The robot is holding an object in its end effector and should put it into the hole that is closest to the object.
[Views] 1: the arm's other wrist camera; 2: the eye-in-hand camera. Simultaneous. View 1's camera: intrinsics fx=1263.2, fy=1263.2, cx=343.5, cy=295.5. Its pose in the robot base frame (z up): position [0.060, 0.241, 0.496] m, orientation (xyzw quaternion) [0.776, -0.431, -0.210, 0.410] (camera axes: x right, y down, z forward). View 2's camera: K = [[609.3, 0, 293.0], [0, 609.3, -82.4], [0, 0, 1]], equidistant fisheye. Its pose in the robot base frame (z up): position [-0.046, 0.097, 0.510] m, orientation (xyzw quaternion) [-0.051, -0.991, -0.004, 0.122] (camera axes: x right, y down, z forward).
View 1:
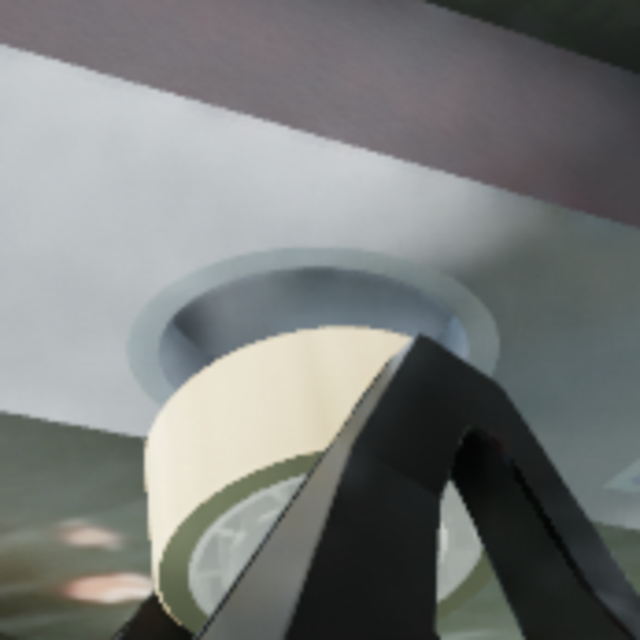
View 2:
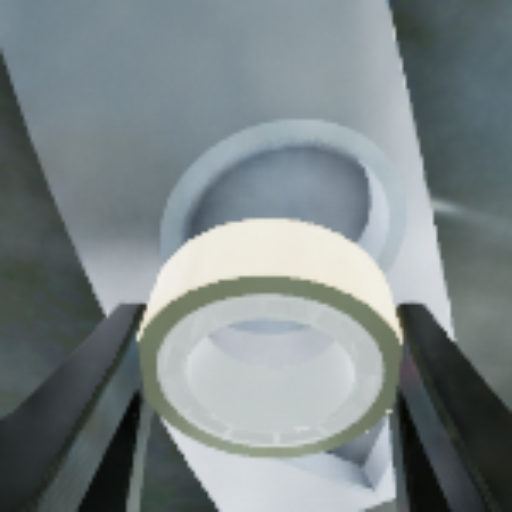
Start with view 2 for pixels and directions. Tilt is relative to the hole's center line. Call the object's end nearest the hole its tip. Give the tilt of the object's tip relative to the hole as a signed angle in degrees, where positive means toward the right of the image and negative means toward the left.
+13°
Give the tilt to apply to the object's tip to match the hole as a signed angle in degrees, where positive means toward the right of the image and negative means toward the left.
-13°
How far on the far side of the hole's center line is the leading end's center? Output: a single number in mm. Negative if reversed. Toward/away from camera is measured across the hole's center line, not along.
3
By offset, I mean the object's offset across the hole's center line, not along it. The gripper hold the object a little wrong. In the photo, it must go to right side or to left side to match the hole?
Right side
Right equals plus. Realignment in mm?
9 mm
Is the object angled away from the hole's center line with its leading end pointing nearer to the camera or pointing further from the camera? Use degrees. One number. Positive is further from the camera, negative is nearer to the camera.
4
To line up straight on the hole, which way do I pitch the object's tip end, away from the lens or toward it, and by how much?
Toward the lens, 4°
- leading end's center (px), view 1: (315, 444)
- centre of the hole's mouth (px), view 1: (313, 359)
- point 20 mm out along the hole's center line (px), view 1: (315, 489)
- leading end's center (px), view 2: (271, 316)
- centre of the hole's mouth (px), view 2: (289, 236)
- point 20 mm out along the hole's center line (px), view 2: (316, 288)
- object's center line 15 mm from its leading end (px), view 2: (270, 370)
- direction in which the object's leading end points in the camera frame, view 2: [-0.01, 0.01, 1.00]
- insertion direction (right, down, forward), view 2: [-0.24, 0.00, 0.97]
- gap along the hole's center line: 19 mm
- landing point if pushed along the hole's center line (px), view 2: (252, 264)
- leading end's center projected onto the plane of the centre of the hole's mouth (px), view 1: (313, 319)
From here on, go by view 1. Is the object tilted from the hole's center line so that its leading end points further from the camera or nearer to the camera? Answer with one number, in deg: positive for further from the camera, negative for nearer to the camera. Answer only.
11
